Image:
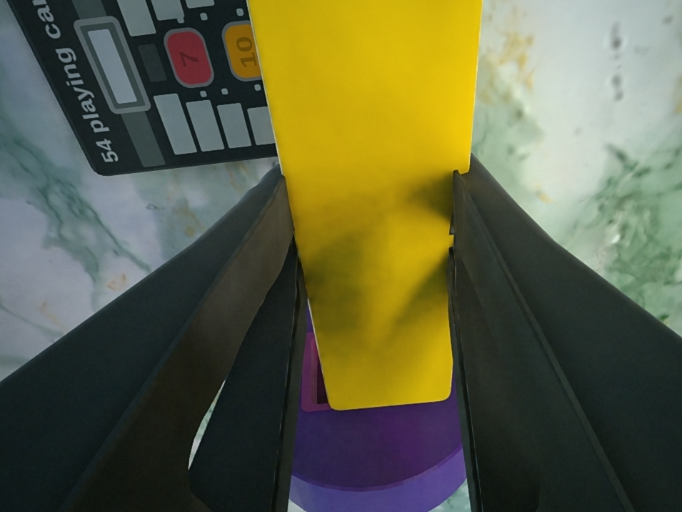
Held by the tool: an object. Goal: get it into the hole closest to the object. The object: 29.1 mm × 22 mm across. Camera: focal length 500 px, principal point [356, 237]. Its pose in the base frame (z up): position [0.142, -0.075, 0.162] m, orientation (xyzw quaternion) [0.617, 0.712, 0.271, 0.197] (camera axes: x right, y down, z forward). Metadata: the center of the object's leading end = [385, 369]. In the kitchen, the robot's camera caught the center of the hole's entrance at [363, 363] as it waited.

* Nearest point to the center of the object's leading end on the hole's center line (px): [356, 322]
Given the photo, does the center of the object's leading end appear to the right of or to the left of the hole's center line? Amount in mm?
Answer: 6.0 mm right
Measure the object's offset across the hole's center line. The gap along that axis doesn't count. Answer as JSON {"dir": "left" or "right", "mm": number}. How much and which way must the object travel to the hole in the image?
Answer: {"dir": "left", "mm": 6.0}
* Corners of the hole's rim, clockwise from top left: [311, 336], [409, 325], [421, 392], [310, 405]
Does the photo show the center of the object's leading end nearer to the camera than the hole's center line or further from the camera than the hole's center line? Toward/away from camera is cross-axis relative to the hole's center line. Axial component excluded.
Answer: Nearer
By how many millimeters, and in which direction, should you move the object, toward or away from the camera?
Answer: 16.7 mm away from the camera
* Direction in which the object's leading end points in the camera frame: [0.08, 0.76, 0.65]
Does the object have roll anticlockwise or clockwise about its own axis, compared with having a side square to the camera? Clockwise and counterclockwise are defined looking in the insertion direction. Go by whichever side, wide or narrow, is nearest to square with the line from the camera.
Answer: Anticlockwise
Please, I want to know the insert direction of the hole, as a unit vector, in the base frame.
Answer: [0.96, 0.26, 0.00]
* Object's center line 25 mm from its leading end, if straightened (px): [378, 301]
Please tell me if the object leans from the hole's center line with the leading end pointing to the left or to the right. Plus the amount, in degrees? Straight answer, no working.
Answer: 1 degree left
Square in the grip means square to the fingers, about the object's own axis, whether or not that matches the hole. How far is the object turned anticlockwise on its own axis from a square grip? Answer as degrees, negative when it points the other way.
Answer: +6
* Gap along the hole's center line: 18.5 mm
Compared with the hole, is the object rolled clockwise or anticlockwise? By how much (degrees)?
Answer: 0 degrees
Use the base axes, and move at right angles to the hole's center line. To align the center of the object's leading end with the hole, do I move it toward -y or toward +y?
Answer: -y
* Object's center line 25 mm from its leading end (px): [381, 303]
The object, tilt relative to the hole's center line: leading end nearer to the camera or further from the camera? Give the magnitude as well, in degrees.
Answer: 1 degree further
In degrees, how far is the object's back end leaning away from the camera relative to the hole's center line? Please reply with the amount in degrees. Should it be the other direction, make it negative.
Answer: -1
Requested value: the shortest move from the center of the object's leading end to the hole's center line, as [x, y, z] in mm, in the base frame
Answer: [1.7, -6.3, -16.5]
